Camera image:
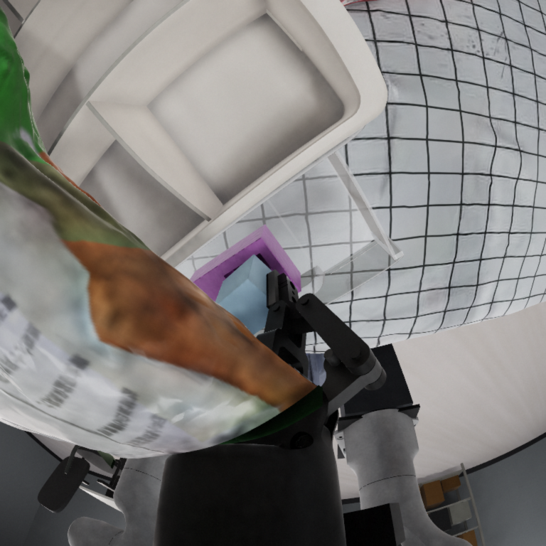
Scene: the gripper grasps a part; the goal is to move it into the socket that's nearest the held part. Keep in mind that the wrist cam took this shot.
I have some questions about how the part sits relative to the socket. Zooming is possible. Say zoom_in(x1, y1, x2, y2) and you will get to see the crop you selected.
zoom_in(190, 190, 320, 320)
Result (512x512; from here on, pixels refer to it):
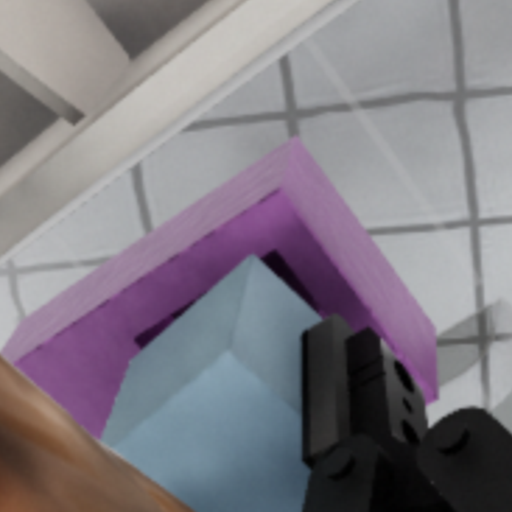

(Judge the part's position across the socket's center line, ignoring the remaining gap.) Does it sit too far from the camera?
No.

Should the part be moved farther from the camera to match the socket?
Yes

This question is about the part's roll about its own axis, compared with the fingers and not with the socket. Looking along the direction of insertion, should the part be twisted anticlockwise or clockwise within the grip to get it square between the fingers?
clockwise

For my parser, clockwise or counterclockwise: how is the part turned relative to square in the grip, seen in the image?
counterclockwise

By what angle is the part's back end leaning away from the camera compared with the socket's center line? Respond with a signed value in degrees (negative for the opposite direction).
1

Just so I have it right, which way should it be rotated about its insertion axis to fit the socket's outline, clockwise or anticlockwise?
Clockwise

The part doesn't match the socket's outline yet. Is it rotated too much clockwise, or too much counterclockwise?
It's rotated too much counterclockwise.
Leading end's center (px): (253, 366)
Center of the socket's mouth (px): (256, 362)
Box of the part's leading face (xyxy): [129, 251, 380, 467]
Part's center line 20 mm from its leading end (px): (242, 424)
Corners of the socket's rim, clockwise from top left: (132, 338), (275, 248), (380, 386), (239, 463)
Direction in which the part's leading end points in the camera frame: [0.05, -0.50, 0.87]
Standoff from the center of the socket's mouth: 8 mm
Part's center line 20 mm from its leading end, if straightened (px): (239, 422)
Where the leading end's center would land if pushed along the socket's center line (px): (259, 345)
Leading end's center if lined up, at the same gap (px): (250, 383)
